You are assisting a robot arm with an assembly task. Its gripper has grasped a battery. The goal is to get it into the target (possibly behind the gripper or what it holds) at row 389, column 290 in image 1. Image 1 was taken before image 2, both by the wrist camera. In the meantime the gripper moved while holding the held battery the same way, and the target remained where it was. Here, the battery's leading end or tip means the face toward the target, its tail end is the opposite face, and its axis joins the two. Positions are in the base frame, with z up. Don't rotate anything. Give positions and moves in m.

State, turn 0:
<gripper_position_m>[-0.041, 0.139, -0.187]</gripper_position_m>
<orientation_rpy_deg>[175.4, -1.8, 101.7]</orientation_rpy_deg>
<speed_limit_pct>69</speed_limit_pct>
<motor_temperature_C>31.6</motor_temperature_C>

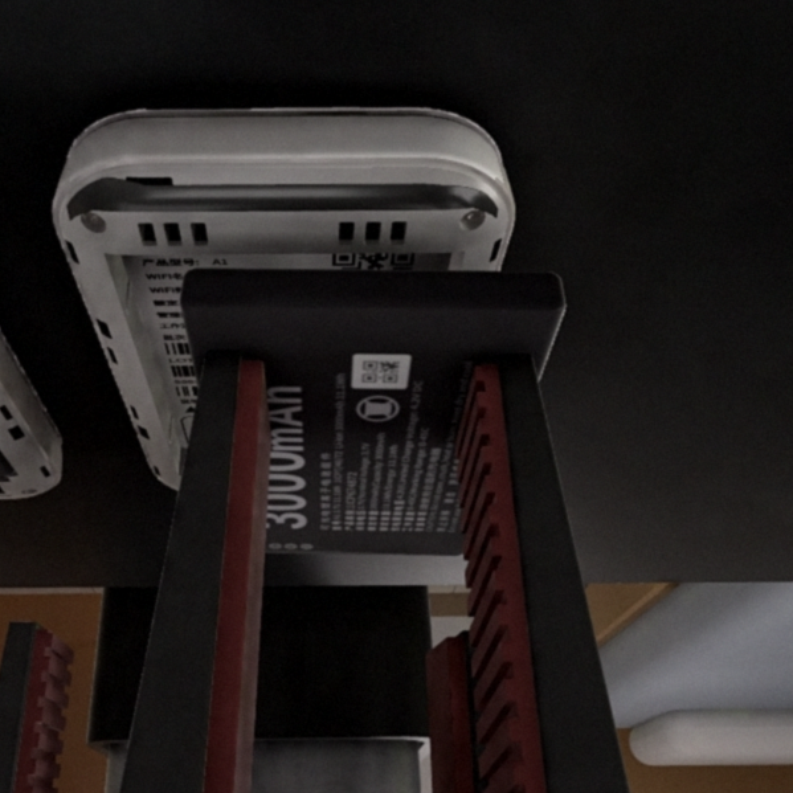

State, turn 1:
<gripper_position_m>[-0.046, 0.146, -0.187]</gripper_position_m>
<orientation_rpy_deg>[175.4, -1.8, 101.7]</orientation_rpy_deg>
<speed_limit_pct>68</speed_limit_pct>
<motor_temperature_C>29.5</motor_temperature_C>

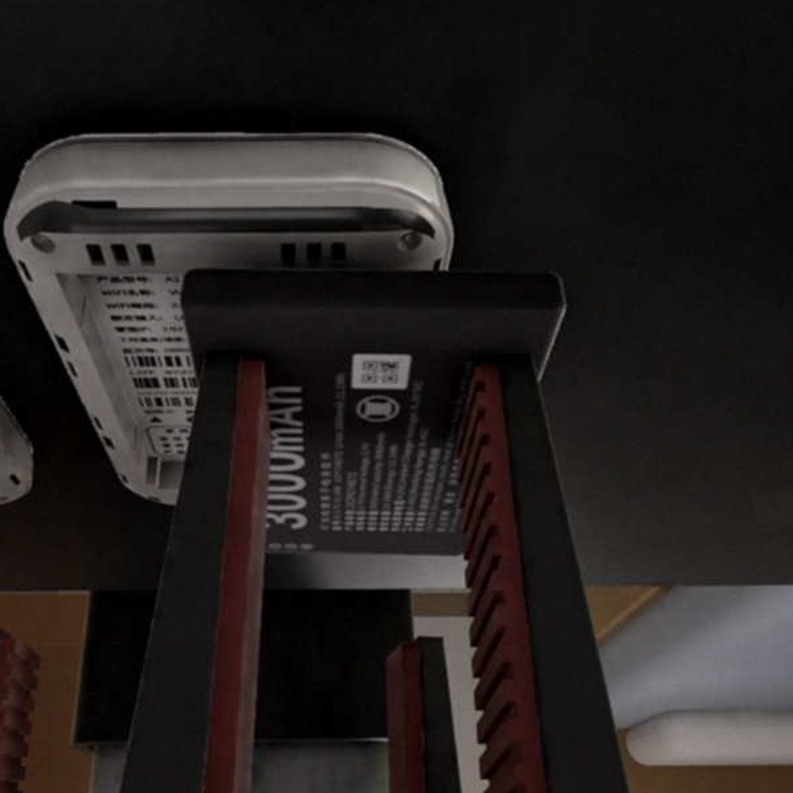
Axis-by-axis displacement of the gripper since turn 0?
[-0.005, 0.007, 0.000]
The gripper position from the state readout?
[-0.046, 0.146, -0.187]
